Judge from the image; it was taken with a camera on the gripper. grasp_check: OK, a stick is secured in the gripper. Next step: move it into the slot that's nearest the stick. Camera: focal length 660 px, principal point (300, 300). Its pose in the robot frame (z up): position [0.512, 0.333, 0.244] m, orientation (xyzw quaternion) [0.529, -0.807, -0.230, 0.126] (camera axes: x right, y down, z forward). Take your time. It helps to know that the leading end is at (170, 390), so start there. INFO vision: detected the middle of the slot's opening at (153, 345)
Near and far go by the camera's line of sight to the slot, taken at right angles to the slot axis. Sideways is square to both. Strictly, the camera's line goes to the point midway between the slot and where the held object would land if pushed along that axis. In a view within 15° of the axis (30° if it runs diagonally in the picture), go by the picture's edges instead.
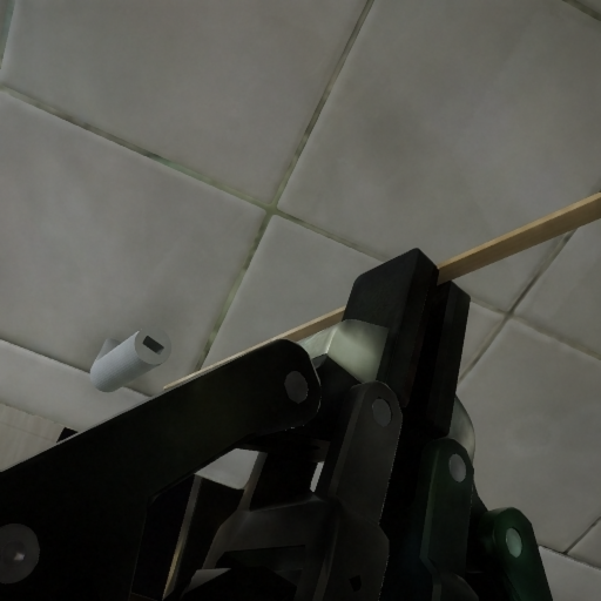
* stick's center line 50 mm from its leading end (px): (247, 357)
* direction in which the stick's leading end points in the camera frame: [-0.62, 0.30, 0.72]
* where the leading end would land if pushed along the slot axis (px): (166, 392)
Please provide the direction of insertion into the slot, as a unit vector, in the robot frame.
[-0.36, 0.80, -0.48]
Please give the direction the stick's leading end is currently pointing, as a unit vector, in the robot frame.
[-0.31, 0.84, -0.45]
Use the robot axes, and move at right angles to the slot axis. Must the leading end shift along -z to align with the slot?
yes
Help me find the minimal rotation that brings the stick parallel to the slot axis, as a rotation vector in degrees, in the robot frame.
[-3, 1, 3]
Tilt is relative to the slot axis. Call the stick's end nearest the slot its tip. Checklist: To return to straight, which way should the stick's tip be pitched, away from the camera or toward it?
The tip should be pitched 3° away from the camera.
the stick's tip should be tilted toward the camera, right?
no
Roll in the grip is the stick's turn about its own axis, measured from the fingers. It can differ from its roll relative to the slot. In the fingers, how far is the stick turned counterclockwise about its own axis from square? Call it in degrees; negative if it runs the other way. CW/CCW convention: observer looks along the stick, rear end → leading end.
11
